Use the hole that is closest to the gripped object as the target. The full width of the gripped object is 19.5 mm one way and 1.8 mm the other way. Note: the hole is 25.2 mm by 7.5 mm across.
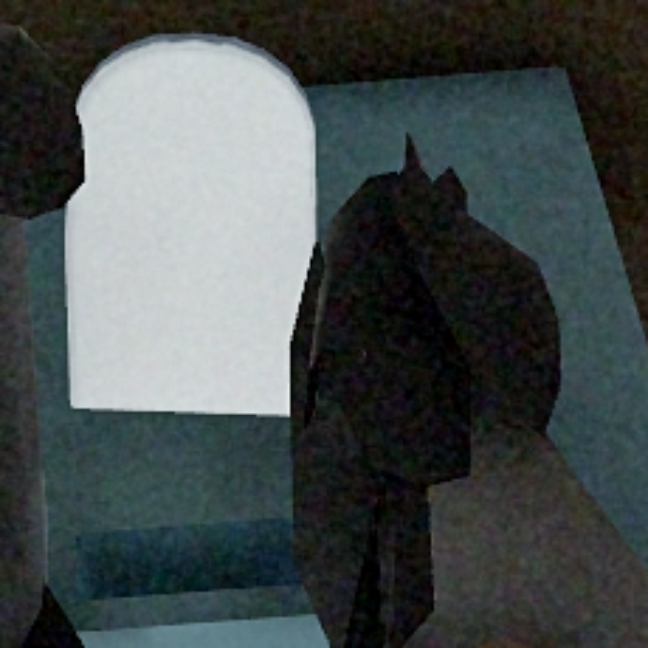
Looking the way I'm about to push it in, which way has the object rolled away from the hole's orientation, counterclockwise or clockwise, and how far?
Clockwise, 4°.
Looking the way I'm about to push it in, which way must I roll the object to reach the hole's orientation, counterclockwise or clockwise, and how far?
Counterclockwise, 4°.
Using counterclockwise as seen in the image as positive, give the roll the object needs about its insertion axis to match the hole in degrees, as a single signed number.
4
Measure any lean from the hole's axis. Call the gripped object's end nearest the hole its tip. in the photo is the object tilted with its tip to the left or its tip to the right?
left
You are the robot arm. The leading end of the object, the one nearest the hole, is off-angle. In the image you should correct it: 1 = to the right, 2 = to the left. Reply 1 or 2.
1
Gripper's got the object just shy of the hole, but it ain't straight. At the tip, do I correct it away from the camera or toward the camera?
Away
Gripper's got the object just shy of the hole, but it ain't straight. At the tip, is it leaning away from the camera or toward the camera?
Toward
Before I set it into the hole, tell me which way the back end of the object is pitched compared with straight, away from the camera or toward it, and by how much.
Away from the camera by 4°
